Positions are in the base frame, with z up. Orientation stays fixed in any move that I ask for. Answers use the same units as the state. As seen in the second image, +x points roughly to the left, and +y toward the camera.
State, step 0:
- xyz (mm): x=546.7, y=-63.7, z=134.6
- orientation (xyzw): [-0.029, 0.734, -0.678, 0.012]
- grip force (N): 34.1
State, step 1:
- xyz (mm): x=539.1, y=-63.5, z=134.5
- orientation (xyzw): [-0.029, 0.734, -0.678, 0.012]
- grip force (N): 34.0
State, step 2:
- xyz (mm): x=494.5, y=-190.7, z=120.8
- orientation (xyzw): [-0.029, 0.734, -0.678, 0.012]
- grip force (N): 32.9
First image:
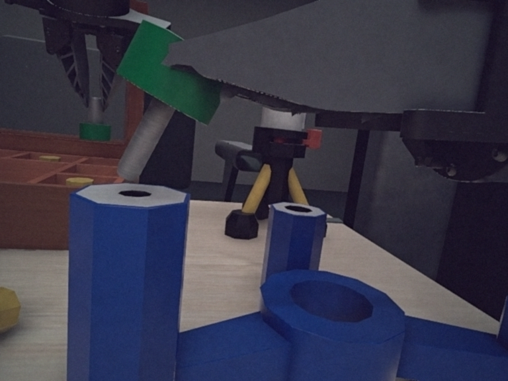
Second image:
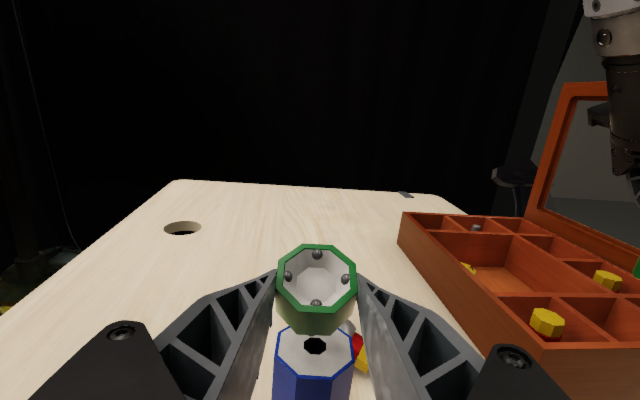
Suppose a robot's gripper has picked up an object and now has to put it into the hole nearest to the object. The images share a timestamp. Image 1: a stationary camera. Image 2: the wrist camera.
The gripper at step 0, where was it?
x=546.7, y=-63.7, z=134.6
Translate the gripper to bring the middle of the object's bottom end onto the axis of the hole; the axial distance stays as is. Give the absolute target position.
x=491.9, y=-187.9, z=120.8
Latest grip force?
32.9 N
